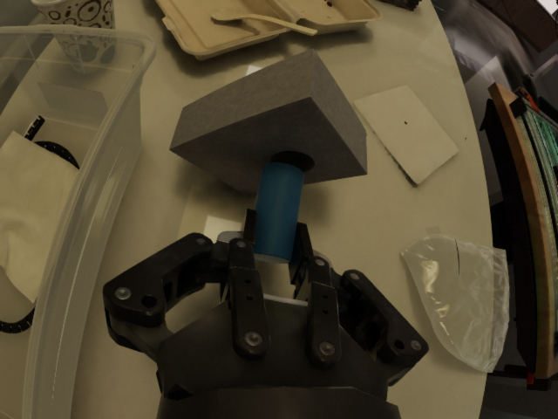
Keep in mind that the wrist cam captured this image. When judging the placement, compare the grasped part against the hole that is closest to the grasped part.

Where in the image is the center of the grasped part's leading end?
(283, 172)

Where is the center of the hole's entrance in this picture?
(292, 162)

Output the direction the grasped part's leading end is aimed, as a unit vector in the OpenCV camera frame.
[0.16, -0.93, 0.32]

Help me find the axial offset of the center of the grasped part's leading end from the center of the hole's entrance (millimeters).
6.5 mm

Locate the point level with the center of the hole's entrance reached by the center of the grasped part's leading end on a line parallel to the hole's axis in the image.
(284, 164)

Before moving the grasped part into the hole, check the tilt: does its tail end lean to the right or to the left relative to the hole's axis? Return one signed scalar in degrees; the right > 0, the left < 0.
-3

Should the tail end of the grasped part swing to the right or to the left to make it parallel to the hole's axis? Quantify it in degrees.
right, 3°

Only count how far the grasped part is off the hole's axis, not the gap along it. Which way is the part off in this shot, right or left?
It's off to the left.

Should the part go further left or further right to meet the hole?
right
